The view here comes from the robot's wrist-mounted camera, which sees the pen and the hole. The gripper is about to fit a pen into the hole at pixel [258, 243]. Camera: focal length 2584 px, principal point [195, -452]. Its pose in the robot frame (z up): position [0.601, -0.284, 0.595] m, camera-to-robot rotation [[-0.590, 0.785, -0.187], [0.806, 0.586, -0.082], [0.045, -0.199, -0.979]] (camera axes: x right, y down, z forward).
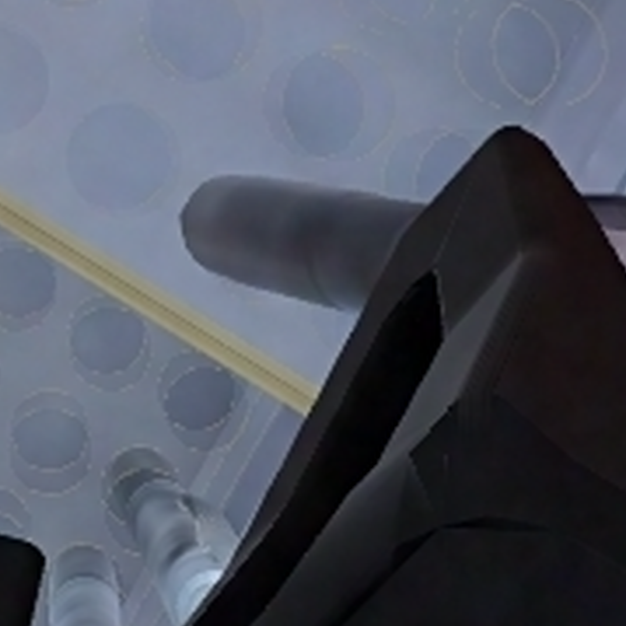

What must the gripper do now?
Tilt the pen's rear end 12° left, pivoting on its leading end. Move the pen 7.1 mm right and 2.9 mm down in the image. Then slide it straight in.
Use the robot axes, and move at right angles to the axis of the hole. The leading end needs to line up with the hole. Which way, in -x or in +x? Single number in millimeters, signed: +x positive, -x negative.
-1.9
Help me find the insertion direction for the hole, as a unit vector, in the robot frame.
[0.00, 0.00, -1.00]
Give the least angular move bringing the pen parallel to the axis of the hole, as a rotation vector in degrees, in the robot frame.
[10, 7, 0]
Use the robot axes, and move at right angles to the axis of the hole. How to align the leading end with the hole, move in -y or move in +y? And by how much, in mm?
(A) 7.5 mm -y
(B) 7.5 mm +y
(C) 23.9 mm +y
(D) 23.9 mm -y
B
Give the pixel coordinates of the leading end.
[195, 217]
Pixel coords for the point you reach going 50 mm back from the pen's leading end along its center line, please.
[336, 248]
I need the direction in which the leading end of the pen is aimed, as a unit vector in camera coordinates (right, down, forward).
[-0.26, 0.19, 0.95]
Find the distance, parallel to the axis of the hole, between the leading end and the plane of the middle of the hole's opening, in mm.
Hard to tell from nearly end-on: about 0 to 16 mm. A look from the side would help.
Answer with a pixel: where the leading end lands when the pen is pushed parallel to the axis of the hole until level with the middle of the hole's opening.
[194, 216]
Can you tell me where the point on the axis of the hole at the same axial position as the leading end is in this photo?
[260, 245]
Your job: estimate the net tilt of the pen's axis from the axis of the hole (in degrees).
12°
